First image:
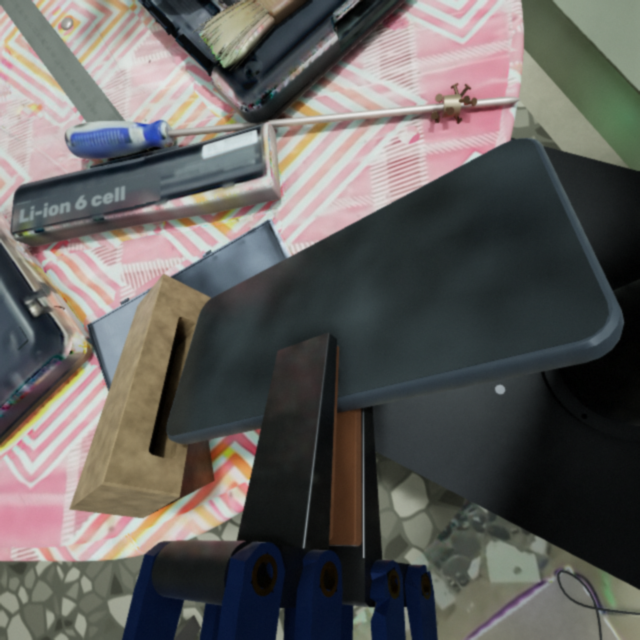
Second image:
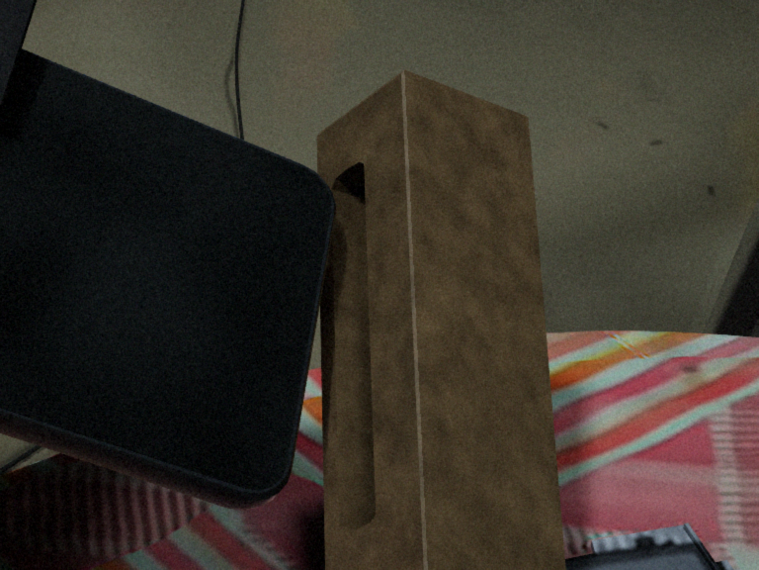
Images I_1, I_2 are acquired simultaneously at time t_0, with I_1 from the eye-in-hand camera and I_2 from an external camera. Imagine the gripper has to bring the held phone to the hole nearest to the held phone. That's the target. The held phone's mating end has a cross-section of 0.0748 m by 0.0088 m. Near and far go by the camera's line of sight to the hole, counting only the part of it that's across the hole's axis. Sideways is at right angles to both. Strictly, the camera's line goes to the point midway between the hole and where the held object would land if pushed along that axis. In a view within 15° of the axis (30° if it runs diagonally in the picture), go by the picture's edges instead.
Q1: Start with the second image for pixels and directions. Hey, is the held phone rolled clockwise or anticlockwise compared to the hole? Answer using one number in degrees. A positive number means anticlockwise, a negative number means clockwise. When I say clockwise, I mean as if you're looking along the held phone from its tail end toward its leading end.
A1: 0.0

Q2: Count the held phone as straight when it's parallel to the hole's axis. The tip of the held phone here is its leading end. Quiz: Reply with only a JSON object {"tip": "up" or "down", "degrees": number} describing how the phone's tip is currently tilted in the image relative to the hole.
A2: {"tip": "down", "degrees": 5.8}

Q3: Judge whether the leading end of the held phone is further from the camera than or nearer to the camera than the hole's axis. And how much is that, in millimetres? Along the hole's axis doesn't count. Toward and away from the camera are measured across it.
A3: Further, 0.2 mm

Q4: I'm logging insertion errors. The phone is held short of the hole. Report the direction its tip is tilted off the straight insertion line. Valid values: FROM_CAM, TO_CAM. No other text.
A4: TO_CAM

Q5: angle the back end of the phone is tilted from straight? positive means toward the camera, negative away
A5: -13.0°
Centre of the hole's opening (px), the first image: [177, 378]
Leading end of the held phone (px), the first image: [190, 367]
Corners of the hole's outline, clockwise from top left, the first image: [179, 315], [198, 323], [174, 460], [147, 454]
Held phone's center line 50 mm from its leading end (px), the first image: [264, 338]
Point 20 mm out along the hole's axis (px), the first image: [198, 359]
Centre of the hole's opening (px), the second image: [352, 340]
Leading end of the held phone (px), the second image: [309, 343]
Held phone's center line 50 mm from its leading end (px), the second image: [70, 254]
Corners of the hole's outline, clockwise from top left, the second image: [331, 180], [363, 157], [375, 521], [339, 536]
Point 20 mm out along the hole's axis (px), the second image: [267, 318]
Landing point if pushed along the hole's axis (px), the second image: [348, 353]
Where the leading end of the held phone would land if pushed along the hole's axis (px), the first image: [180, 375]
